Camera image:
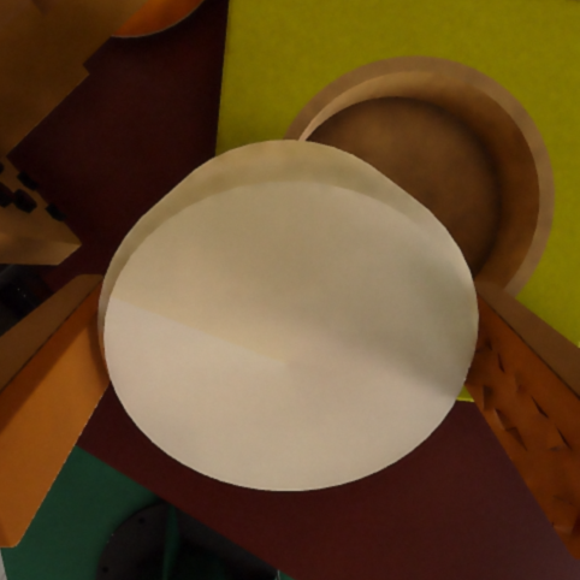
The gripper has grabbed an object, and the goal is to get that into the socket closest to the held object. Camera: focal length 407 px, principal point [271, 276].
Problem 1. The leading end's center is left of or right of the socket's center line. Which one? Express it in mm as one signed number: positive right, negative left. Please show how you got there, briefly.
Leading end at [284, 287], socket at [409, 205]
Gap along the axis ≈ 11.0 mm
Pushed straight in, it lands at [283, 281]
Its miss has a component of 125.1 px left
Scale that way ≈ 4.83 px/mm
Offset = 125.1 / 4.83 = 25.9 mm
Answer: -25.9
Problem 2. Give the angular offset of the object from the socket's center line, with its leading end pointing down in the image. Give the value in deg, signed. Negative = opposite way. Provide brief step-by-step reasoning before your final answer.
Leading end at [284, 287]
20 mm back along its center line: [286, 349]
If it were straight, that would be at [286, 304]
The difference has a component of 46.8 px down in the image
At about 7.26 px/mm, that's 46.8 / 7.26 = 6.4 mm
Its rear end leans asin(6.4 / 20) = 19° that way, so its leading end points up in the image
Answer: -19
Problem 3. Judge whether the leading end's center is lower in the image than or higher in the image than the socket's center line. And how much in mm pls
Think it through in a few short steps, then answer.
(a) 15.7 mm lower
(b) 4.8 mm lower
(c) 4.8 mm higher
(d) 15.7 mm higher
Leading end at [284, 287], socket at [409, 205]
Gap along the axis ≈ 11.0 mm
Pushed straight in, it lands at [283, 281]
Its miss has a component of 76.1 px down in the image
Scale that way ≈ 4.84 px/mm
Offset = 76.1 / 4.84 = 15.7 mm
Answer: a
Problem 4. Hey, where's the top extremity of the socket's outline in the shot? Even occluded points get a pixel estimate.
[413, 71]
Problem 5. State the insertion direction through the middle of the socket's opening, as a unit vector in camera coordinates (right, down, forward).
[0.01, -0.09, 1.00]
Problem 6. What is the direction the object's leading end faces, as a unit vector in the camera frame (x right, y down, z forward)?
[0.01, -0.40, 0.91]
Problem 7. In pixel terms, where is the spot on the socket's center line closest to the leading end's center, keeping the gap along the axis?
[429, 199]
